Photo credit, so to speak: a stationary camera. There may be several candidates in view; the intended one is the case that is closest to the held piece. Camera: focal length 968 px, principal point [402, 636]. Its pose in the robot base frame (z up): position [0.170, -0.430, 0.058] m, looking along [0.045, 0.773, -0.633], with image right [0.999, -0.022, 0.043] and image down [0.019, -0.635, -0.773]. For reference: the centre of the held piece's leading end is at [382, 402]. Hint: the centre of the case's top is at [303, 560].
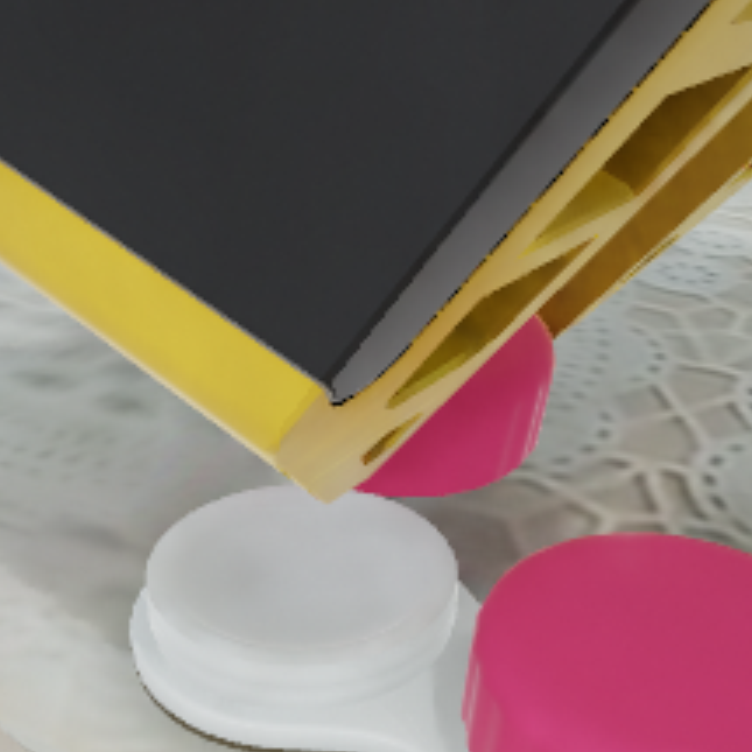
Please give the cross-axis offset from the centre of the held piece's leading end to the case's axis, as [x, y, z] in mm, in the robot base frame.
[-6.5, -12.5, 0.0]

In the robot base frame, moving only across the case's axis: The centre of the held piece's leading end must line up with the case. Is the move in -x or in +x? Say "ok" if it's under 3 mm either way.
-x

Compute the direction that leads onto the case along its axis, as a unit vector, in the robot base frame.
[0.00, 0.00, -1.00]

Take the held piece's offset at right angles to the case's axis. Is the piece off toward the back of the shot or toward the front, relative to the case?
Toward the back

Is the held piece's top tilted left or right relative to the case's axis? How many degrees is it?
right, 5°

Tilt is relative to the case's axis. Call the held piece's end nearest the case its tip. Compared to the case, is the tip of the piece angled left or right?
Left.

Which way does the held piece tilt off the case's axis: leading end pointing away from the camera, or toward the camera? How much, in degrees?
away, 5°

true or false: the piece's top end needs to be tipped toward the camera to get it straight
false

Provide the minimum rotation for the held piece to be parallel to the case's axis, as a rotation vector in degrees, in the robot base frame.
[-5, -6, 0]

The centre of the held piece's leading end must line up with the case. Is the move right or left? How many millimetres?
left, 6.8 mm

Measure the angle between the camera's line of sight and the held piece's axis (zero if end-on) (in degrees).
60°

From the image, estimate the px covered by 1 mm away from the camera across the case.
6.8

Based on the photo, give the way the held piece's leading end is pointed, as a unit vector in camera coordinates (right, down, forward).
[-0.14, 0.71, 0.69]

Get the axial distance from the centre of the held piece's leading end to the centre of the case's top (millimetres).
8.6 mm

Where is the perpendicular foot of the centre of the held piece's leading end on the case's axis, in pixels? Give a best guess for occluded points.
[300, 471]

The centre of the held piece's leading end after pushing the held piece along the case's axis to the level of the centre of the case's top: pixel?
[379, 486]
